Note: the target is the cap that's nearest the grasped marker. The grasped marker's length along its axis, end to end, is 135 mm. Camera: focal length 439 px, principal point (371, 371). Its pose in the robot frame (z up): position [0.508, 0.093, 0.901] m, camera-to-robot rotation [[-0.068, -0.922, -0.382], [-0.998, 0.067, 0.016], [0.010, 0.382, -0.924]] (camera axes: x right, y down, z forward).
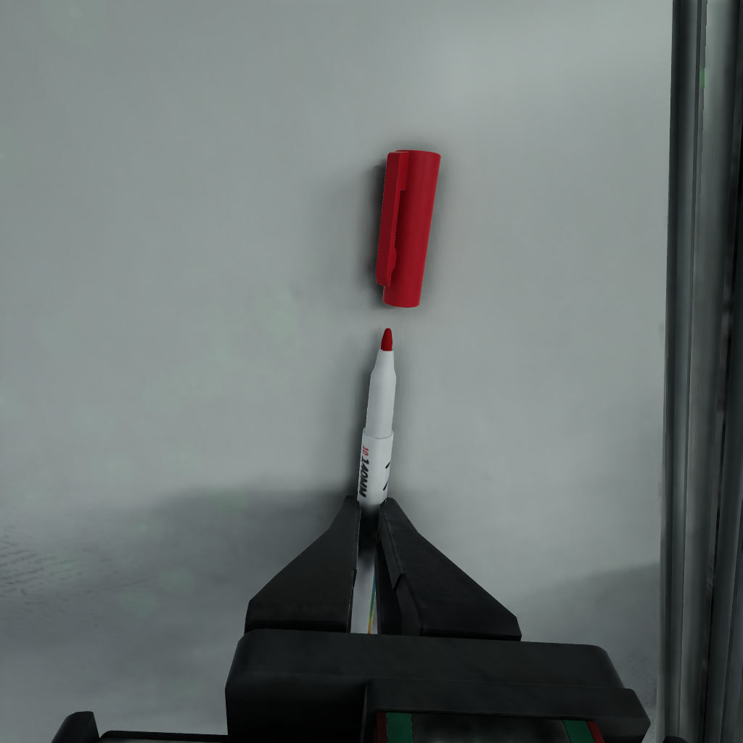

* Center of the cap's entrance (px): (401, 302)
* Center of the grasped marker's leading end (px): (388, 328)
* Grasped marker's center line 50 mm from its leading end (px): (374, 469)
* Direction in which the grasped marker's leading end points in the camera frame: [0.08, -0.93, -0.37]
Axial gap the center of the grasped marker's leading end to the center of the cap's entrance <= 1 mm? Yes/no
No
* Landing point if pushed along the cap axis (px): (390, 303)
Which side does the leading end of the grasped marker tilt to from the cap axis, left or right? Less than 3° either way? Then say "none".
none
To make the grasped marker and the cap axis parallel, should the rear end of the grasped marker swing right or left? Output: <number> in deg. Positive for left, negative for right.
0
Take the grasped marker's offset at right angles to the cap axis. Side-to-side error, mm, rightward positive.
-3.0 mm
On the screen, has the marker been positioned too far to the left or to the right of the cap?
It has been positioned too far to the left.
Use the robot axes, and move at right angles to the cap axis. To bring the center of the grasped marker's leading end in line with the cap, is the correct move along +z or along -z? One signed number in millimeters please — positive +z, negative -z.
-1.3
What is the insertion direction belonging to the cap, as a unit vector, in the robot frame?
[0.99, -0.15, 0.01]
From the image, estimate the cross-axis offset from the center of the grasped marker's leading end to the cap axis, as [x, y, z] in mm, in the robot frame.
[-0.5, -3.1, -1.3]
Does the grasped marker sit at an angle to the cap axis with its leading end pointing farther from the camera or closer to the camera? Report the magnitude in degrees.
Farther, 1°
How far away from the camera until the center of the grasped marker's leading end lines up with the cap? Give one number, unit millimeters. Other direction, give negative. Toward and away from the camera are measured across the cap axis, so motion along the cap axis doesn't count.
1.5
